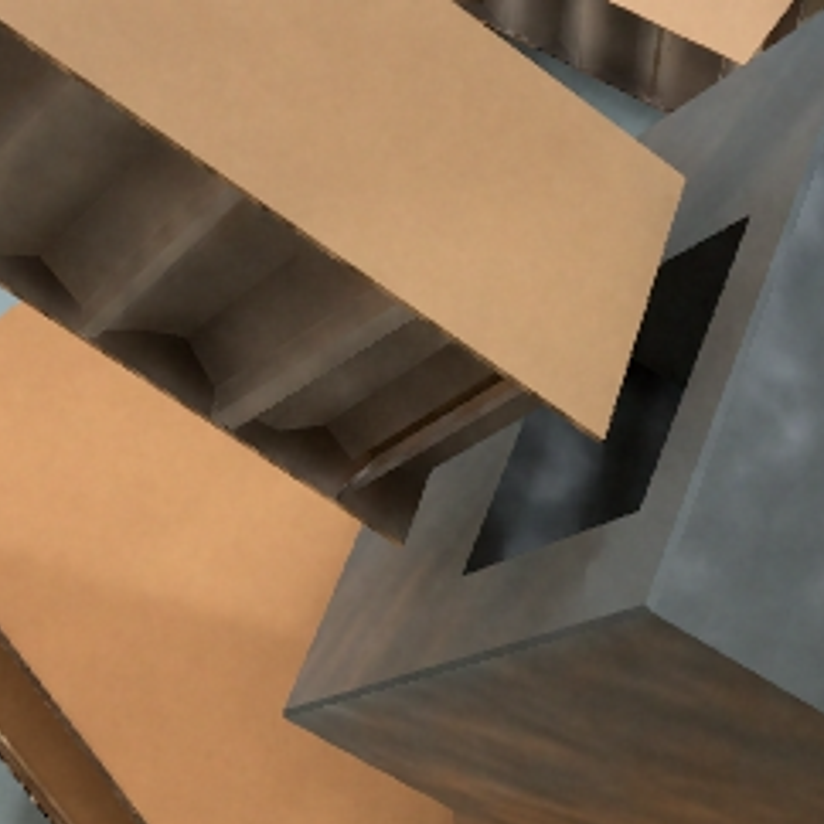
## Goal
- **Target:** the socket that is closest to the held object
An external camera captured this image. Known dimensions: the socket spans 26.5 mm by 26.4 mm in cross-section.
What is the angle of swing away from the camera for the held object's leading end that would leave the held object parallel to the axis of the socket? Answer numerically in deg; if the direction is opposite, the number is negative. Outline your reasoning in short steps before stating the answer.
If it were straight, the held object would be seen about 71° from end-on
It's seen about 68° from end-on
Its tail end leans 71 - 68 = 3° closer to the camera, so its leading end points farther from the camera
So: -3
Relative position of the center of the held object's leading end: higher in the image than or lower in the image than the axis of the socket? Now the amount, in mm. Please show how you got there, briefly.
Leading end at (538, 368), socket at (599, 404)
Gap along the axis ≈ 5.8 mm
Pushed straight in, it lands at (597, 404)
Its miss has a component of 1.1 px down in the image
Scale that way ≈ 12.77 px/mm
Offset = 1.1 / 12.77 = 0.1 mm
So: lower, 0.1 mm
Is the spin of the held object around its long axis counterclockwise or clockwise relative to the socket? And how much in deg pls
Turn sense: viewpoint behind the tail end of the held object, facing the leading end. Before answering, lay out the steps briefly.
Across its leading end, its midline runs from (494, 497) to (579, 248)
Matched to the socket, that would run from (479, 504) to (595, 239)
So it's rolled about 9° counterclockwise
So: counterclockwise, 9°
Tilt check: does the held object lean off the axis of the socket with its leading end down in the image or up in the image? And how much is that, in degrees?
down, 3°
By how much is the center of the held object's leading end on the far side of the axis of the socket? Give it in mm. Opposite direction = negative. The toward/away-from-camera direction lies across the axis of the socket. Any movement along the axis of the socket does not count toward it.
0.3
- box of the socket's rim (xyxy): [461, 213, 751, 576]
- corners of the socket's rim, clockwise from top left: (565, 316), (751, 213), (639, 511), (461, 576)
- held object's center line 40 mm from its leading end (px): (125, 78)
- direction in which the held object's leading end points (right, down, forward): [0.82, 0.50, 0.28]
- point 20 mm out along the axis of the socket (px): (392, 277)
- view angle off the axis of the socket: 69°
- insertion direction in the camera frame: [0.85, 0.47, 0.23]
